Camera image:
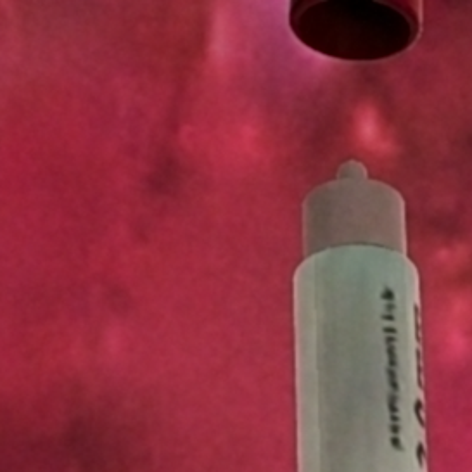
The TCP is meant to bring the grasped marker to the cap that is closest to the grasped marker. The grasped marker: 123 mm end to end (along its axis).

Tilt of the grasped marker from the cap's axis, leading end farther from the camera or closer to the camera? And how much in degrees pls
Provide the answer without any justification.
8 degrees farther
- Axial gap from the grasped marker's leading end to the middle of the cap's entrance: 16.0 mm
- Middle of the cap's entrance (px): (354, 29)
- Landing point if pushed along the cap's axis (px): (358, 39)
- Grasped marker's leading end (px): (351, 163)
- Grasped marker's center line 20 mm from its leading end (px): (357, 310)
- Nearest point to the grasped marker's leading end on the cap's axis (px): (347, 154)
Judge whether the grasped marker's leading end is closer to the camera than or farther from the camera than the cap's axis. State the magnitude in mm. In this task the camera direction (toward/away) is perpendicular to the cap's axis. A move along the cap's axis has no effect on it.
2.3 mm farther
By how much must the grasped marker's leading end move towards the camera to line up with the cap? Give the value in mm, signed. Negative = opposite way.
2.3
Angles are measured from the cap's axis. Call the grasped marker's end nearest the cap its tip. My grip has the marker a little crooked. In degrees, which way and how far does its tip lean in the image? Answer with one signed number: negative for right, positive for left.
5°
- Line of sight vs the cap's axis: 61 degrees
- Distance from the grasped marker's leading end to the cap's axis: 2.3 mm
